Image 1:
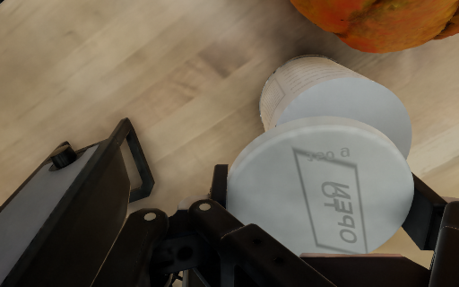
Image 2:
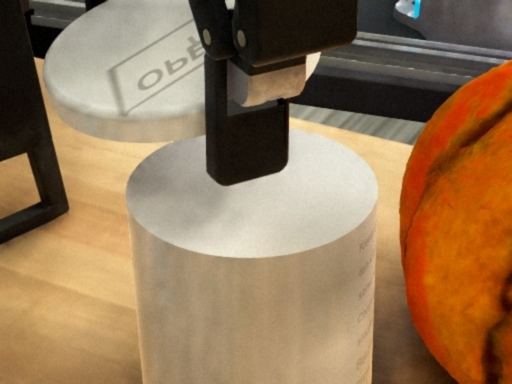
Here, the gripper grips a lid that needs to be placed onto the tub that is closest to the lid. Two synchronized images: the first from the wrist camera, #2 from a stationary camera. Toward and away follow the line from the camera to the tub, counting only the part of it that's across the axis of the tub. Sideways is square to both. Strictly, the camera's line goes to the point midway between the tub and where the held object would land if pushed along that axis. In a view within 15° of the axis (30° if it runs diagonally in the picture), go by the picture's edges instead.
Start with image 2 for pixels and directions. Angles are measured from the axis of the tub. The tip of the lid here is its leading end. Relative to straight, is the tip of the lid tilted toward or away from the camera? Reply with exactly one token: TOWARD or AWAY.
AWAY
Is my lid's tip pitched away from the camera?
Yes.
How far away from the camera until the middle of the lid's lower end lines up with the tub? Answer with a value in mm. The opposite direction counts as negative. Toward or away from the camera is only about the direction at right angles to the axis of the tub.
-14.3
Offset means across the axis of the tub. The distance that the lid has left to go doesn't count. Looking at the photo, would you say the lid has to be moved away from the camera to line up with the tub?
No
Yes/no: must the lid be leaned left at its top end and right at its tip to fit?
no
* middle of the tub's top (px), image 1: (340, 146)
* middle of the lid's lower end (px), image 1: (313, 194)
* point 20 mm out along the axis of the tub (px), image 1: (353, 162)
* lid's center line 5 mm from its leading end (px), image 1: (315, 202)
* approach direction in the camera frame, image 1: [0.03, -0.37, 0.93]
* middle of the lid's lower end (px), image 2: (184, 64)
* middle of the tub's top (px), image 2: (251, 185)
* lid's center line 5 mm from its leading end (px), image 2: (180, 49)
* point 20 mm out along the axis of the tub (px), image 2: (249, 125)
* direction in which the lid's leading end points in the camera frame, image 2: [0.16, 0.80, 0.58]
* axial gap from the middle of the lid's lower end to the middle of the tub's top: 32.8 mm
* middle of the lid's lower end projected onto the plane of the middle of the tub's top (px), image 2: (189, 163)
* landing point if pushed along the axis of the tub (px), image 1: (300, 163)
